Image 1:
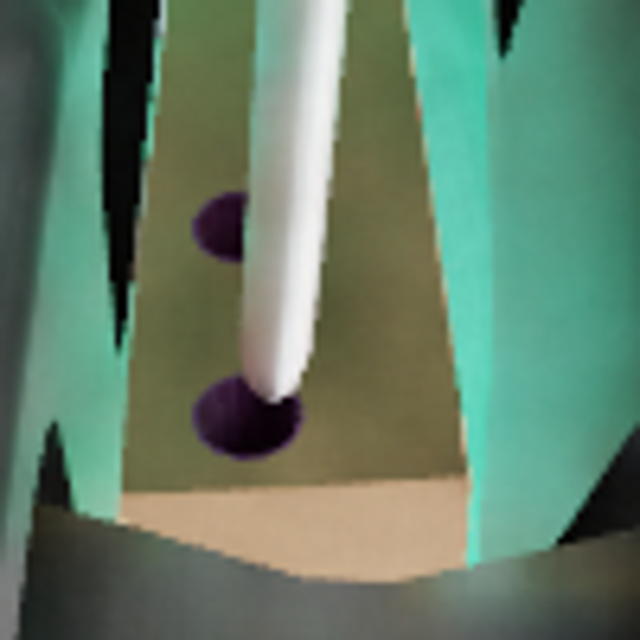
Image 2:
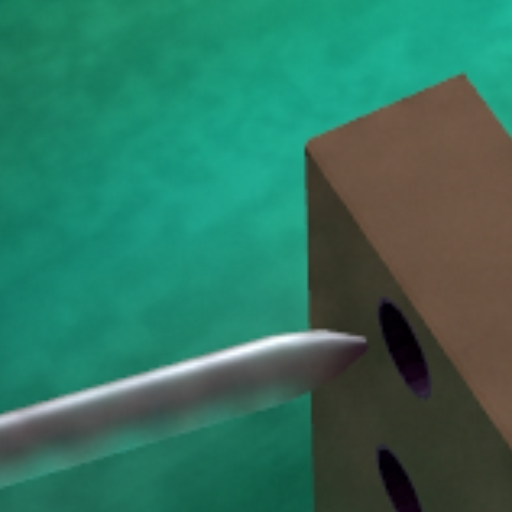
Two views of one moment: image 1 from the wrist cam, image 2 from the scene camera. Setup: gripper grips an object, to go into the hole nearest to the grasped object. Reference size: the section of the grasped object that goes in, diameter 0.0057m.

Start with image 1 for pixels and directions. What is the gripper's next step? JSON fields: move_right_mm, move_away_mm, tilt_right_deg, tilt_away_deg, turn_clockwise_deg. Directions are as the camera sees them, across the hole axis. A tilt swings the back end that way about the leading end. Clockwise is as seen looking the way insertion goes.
{"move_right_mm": -2.0, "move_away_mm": 0.1, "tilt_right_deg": -4, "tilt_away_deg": 7, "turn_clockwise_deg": 0}
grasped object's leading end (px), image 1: (270, 396)
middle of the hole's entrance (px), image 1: (248, 416)
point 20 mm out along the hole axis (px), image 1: (237, 261)
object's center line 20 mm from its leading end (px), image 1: (282, 263)
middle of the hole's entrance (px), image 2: (404, 348)
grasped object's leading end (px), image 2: (364, 343)
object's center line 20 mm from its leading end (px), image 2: (148, 406)
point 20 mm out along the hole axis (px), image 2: (195, 442)
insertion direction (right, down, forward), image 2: [0.89, -0.41, 0.20]
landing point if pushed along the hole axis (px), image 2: (392, 331)
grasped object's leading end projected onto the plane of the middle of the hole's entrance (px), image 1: (271, 415)
